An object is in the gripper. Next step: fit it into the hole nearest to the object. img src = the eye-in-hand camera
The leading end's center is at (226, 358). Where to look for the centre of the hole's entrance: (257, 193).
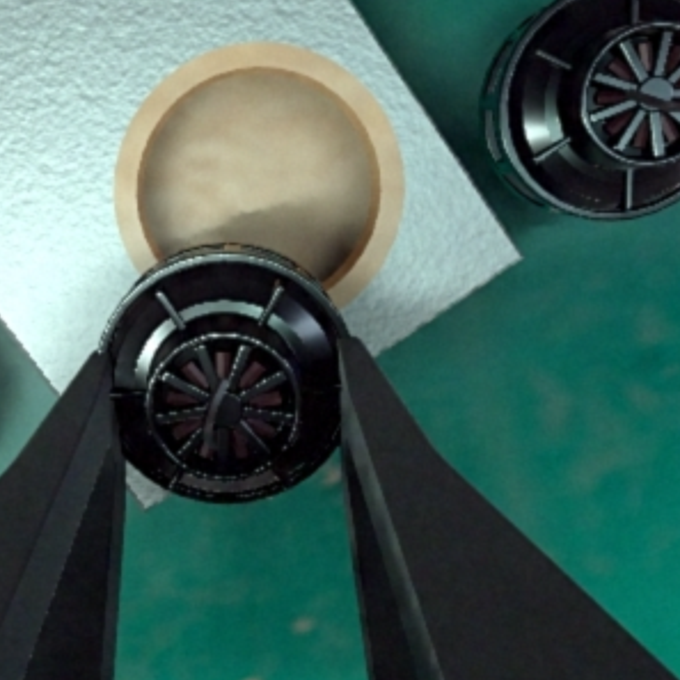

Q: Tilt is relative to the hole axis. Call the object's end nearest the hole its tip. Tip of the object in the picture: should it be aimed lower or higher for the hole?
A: lower
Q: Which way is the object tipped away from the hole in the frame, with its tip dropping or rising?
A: rising
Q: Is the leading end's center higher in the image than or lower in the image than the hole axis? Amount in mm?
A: 26.3 mm lower
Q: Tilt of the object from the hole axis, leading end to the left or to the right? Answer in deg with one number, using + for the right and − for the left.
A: 0.3
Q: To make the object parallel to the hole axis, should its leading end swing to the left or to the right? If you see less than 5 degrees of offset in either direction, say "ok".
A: ok
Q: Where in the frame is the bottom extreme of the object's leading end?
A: (225, 468)
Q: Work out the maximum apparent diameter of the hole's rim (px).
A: 249
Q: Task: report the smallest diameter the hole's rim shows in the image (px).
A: 242
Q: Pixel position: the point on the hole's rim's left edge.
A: (136, 193)
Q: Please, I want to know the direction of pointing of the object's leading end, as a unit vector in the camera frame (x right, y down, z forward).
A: [0.07, -0.25, 0.96]
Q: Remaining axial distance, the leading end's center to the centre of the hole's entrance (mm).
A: Can't tell exactly from nearly end-on: probably 0 to 16 mm. A side view would help.
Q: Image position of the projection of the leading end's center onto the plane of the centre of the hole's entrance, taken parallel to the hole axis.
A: (226, 353)
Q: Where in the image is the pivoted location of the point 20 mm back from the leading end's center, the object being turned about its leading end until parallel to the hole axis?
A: (225, 386)
